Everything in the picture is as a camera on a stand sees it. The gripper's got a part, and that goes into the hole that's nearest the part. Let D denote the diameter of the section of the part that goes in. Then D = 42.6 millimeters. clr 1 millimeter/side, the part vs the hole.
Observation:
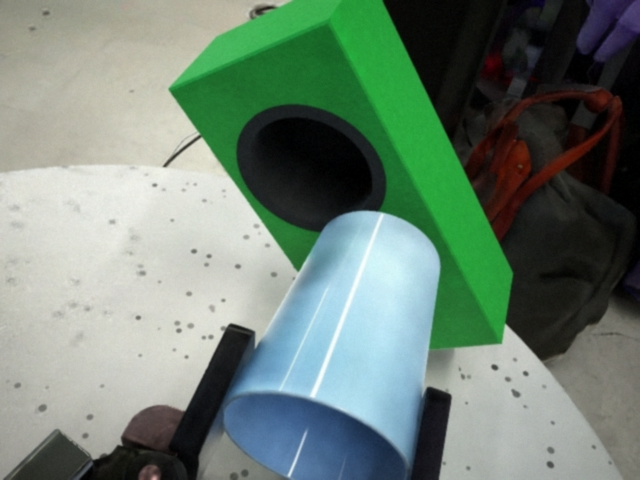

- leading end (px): (379, 254)
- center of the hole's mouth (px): (309, 173)
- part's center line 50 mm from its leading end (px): (331, 393)
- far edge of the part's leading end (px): (360, 288)
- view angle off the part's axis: 49°
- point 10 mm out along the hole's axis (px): (299, 191)
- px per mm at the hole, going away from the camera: 2.2
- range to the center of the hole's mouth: 22.5 cm
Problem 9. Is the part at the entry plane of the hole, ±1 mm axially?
no
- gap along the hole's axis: 27 mm
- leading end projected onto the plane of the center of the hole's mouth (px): (399, 200)
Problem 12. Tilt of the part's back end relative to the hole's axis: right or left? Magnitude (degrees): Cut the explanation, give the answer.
right, 1°
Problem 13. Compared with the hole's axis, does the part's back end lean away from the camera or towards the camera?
away
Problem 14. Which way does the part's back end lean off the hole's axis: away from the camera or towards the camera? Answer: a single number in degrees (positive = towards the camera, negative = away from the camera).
-2
